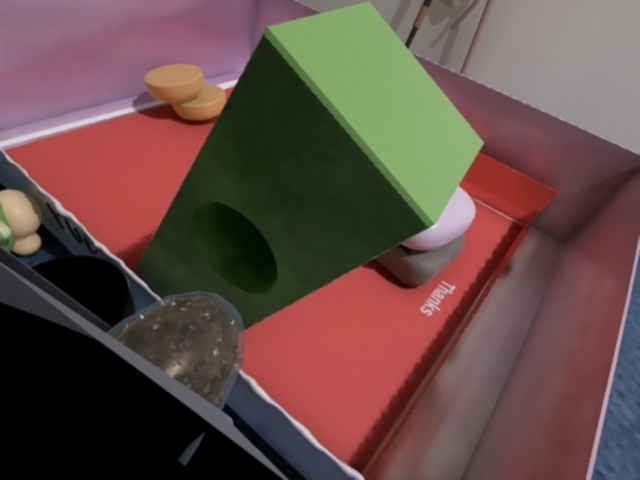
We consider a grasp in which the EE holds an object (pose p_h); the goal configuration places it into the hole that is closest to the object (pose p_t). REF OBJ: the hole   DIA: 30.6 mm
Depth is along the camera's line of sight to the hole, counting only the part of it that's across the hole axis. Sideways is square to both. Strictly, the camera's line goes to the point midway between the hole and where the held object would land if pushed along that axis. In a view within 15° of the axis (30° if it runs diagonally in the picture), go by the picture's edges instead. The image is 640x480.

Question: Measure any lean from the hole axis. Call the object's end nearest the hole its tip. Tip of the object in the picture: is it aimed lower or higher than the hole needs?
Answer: higher
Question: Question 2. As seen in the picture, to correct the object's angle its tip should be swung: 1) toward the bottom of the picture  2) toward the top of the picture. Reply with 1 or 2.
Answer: 1
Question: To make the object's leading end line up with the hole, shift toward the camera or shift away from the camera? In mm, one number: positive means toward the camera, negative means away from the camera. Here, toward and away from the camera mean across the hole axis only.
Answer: -3.2
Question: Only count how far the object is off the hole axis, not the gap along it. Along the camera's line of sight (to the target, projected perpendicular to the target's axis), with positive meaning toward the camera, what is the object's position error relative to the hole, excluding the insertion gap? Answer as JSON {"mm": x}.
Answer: {"mm": 3.2}
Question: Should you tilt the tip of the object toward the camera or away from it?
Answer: away
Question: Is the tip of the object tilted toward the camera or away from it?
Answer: toward
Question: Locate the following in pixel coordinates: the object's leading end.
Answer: x=224, y=309
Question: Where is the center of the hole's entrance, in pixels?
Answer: x=232, y=250
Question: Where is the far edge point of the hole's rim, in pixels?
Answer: x=214, y=269
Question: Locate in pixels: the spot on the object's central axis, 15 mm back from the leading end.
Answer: x=179, y=357
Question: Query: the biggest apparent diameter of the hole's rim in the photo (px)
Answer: 111 px
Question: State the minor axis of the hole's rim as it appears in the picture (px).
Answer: 59 px
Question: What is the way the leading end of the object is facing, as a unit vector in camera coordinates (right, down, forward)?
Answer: [0.52, -0.61, 0.60]
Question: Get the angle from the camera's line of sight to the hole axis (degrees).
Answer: 58°
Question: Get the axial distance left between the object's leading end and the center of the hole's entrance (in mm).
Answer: 15.3 mm
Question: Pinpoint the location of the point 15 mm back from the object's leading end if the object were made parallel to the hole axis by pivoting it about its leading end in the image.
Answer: x=178, y=354
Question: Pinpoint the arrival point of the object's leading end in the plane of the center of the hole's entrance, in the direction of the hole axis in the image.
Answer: x=262, y=273
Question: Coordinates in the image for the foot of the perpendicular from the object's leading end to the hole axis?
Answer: x=192, y=283
